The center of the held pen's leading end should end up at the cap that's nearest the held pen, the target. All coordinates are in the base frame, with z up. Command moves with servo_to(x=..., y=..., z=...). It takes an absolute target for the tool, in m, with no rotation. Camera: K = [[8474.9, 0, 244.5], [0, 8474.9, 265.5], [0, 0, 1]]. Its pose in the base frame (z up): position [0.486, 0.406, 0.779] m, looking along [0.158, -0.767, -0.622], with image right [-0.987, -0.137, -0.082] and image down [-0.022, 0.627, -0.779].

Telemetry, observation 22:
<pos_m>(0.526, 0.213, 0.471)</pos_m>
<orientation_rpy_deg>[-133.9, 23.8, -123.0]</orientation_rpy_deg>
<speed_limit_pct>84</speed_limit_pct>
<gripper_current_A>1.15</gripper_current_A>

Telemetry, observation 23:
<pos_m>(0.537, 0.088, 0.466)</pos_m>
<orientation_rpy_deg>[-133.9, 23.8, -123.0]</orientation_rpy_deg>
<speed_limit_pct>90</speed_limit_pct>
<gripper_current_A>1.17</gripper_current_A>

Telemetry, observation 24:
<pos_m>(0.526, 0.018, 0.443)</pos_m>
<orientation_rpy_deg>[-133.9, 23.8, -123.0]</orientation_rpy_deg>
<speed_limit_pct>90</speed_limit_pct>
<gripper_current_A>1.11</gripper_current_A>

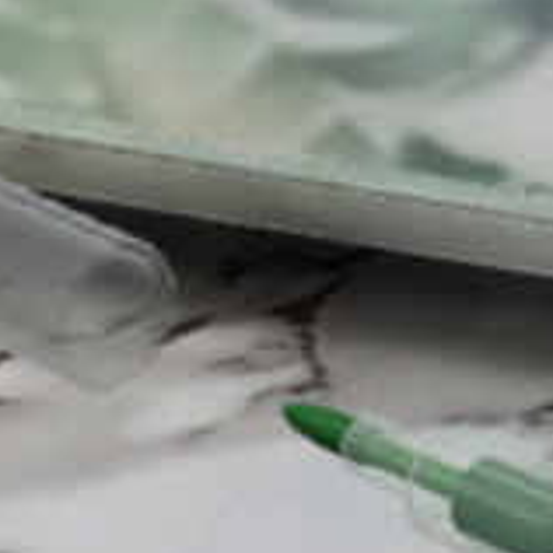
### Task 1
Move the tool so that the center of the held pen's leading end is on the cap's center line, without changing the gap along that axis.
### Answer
servo_to(x=0.526, y=0.018, z=0.443)

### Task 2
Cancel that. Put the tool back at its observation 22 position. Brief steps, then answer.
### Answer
Now at (0.526, 0.018, 0.443)
Move by (0.000, 0.195, 0.028)
x: 0.526 + 0.000 = 0.526
y: 0.018 + 0.195 = 0.213
z: 0.443 + 0.028 = 0.471
=> servo_to(x=0.526, y=0.213, z=0.471)
